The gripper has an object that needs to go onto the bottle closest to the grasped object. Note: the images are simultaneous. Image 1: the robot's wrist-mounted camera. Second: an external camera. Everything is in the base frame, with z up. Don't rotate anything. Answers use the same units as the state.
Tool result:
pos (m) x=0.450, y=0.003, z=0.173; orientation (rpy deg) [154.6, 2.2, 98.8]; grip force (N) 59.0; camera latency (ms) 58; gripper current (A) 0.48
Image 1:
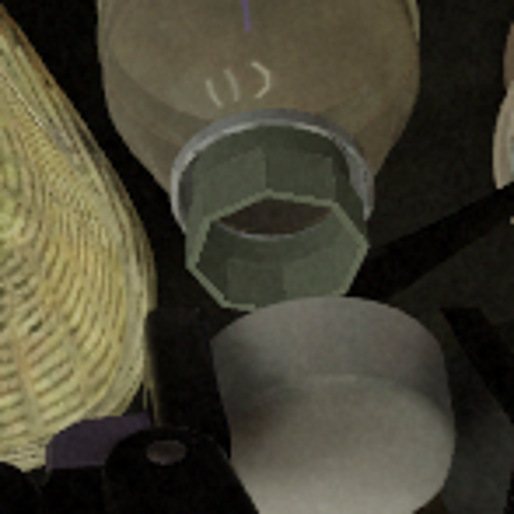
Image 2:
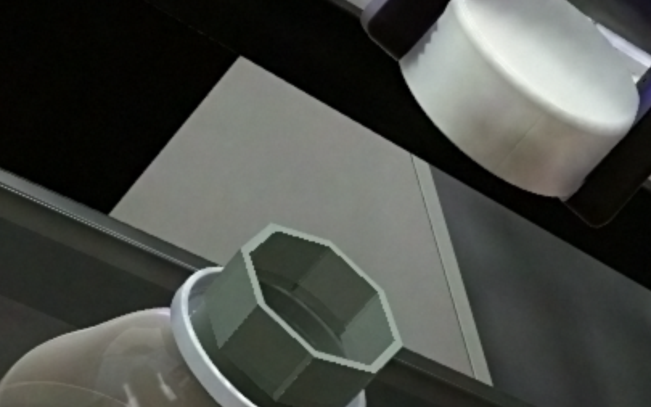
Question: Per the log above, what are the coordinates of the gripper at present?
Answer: x=0.450, y=0.003, z=0.173
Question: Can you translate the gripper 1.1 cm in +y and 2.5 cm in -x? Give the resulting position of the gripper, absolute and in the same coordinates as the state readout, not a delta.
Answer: x=0.425, y=0.014, z=0.173
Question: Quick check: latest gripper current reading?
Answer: 0.48 A
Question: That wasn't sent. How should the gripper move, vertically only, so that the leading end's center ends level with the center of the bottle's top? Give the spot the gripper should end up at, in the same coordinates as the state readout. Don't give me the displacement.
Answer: x=0.450, y=0.003, z=0.138
